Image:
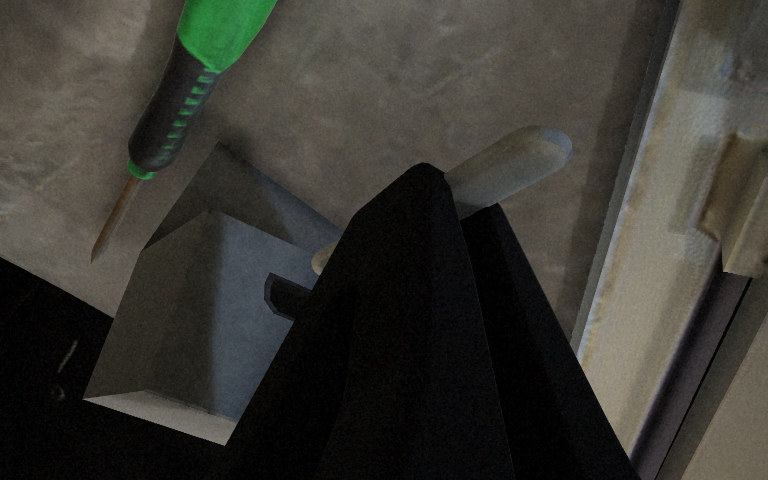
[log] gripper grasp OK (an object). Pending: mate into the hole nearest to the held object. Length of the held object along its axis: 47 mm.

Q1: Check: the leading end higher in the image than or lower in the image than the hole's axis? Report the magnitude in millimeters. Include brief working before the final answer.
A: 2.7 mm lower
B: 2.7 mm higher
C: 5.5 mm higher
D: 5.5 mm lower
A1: Leading end at (322, 274), hole at (295, 302)
Gap along the axis ≈ 10.6 mm
Pushed straight in, it lands at (290, 285)
Its miss has a component of 17.9 px toward the top of the picture
Scale that way ≈ 6.75 px/mm
Offset = 17.9 / 6.75 = 2.7 mm
Answer: B
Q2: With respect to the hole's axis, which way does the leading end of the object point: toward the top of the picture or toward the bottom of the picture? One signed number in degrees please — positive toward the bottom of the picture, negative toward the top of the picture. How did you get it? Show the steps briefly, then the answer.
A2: Leading end at (322, 274)
30 mm back along its center line: (452, 201)
If it were straight, that would be at (449, 232)
The difference has a component of 28.9 px toward the top of the picture
At about 9.2 px/mm, that's 28.9 / 9.2 = 3.1 mm
Its rear end leans asin(3.1 / 30) = 6° that way, so its leading end points toward the bottom of the picture
Answer: 6
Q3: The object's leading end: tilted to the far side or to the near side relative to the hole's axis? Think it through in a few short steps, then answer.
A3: Leading end at (322, 274)
30 mm back along its center line: (452, 201)
If it were straight, that would be at (449, 232)
The difference has a component of 14.2 px to the far side
At about 7.27 px/mm, that's 14.2 / 7.27 = 2.0 mm
Its rear end leans asin(2.0 / 30) = 4° that way, so its leading end points to the near side
Answer: near side
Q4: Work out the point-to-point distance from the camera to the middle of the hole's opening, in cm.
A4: 12.5 cm
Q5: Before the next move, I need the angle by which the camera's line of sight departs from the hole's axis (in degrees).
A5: 26°
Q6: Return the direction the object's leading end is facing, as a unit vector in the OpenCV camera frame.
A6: [-0.53, 0.30, 0.79]
